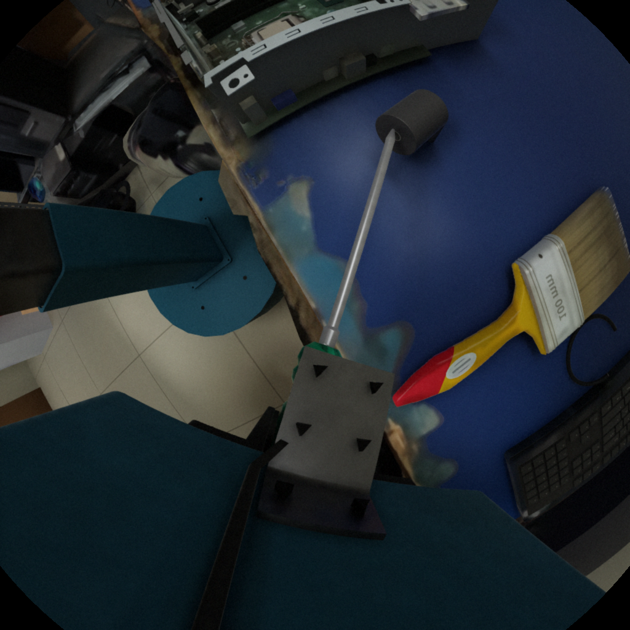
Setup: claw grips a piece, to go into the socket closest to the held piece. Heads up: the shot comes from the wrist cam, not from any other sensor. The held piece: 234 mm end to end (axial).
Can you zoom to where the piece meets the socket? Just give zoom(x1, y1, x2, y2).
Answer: zoom(320, 60, 420, 160)
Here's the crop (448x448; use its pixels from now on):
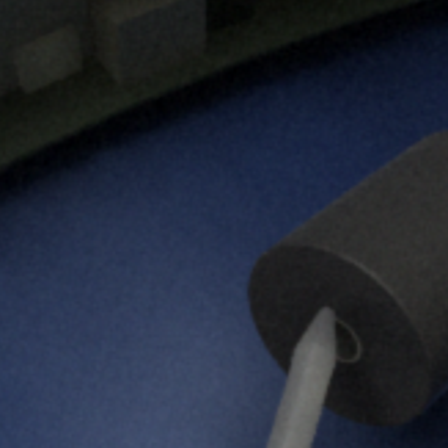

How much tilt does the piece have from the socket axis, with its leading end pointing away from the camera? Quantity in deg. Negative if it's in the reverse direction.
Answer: +9.9

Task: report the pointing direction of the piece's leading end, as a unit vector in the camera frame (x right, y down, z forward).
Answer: [0.32, -0.94, 0.06]

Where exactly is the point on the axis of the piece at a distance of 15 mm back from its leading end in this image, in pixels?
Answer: [308, 375]

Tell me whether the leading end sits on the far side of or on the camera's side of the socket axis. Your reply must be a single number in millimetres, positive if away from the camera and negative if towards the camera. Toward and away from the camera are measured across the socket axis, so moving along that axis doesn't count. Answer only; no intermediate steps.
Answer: -6.6

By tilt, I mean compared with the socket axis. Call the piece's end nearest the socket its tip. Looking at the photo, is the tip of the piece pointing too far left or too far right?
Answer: It's pointing too far left.

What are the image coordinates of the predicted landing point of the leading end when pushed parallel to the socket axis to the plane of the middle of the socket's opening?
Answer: [337, 303]

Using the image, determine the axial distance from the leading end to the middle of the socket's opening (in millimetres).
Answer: 2.5

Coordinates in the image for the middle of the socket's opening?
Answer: [336, 338]

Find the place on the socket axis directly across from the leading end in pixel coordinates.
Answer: [327, 345]

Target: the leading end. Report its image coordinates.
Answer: [328, 310]

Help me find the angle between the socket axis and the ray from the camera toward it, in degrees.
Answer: 51.3
